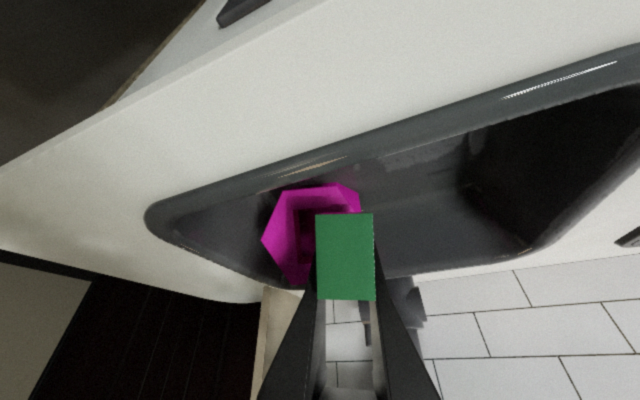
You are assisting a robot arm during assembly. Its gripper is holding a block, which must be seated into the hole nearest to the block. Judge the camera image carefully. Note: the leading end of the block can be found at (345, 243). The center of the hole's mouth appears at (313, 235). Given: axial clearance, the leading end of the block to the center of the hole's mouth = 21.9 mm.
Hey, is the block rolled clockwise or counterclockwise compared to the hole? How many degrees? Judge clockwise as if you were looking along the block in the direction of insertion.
clockwise, 3.8°
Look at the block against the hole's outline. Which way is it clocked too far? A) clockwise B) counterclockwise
A
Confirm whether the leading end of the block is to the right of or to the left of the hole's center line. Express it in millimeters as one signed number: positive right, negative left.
22
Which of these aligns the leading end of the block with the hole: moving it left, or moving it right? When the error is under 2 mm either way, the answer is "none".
left
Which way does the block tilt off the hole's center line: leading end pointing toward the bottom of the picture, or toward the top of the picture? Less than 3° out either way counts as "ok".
ok
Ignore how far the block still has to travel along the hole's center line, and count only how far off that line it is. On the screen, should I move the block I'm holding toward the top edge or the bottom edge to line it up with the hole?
top
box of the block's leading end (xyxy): [323, 211, 368, 275]
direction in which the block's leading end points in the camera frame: [0.13, 0.03, 0.99]
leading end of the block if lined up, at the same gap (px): (310, 240)
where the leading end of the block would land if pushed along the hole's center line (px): (344, 237)
